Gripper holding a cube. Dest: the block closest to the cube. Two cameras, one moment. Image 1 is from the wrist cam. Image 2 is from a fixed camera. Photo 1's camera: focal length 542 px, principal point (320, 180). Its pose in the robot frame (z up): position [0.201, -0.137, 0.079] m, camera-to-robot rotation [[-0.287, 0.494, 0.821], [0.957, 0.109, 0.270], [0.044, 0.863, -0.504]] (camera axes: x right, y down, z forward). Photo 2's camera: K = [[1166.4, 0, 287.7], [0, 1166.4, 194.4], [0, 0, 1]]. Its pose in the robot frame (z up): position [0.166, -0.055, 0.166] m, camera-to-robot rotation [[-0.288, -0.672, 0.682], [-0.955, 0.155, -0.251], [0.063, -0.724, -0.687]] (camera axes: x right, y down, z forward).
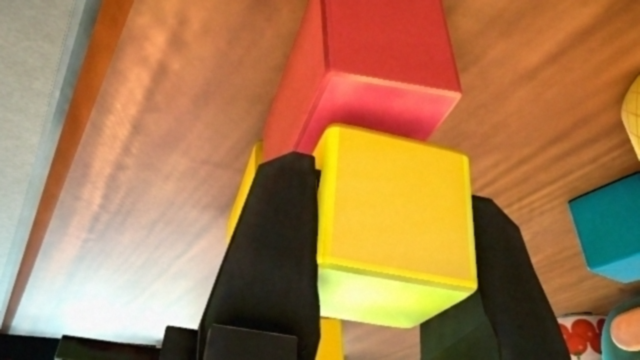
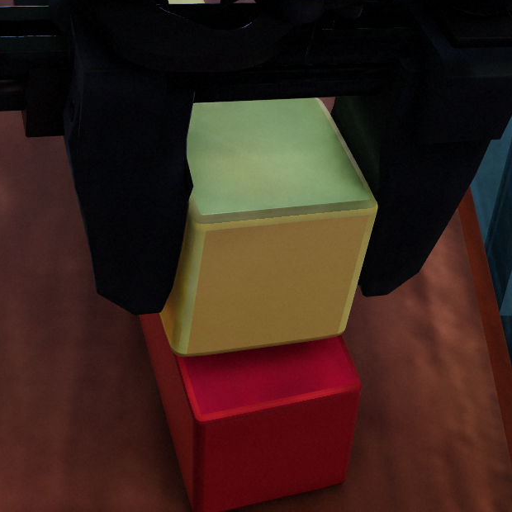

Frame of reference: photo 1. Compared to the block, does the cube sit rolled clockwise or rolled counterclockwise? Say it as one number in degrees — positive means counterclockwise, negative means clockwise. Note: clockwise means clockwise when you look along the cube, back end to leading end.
+1
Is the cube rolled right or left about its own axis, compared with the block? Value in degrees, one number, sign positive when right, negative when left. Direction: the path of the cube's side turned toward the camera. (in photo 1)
-1
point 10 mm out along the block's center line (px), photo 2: (235, 230)
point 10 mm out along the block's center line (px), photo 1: (350, 203)
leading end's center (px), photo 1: (375, 169)
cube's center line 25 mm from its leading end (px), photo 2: (258, 173)
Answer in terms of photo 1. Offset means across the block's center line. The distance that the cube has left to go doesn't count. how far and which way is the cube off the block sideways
6 mm right
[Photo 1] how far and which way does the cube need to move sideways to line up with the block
6 mm left
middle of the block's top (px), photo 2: (233, 269)
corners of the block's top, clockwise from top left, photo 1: (326, 70), (468, 94), (359, 226), (260, 217)
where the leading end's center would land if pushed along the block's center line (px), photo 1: (372, 143)
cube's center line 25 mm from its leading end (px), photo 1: (372, 280)
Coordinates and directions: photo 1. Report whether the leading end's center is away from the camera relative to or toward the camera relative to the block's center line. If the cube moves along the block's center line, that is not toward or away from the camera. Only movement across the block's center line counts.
toward
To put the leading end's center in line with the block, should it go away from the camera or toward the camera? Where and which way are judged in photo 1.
away
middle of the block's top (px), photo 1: (347, 166)
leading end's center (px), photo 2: (237, 287)
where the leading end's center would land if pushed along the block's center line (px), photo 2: (236, 314)
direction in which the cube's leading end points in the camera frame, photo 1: [0.07, -0.86, 0.50]
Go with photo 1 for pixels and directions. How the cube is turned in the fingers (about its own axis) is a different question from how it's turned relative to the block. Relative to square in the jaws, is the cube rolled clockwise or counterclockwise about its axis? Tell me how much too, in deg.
counterclockwise, 1°
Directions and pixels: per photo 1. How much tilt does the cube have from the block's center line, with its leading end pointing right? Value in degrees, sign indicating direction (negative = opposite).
+7
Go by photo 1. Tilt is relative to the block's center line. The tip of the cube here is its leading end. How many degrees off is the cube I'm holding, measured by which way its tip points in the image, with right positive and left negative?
7°
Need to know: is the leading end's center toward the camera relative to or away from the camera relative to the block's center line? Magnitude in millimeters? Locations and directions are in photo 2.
toward, 11 mm
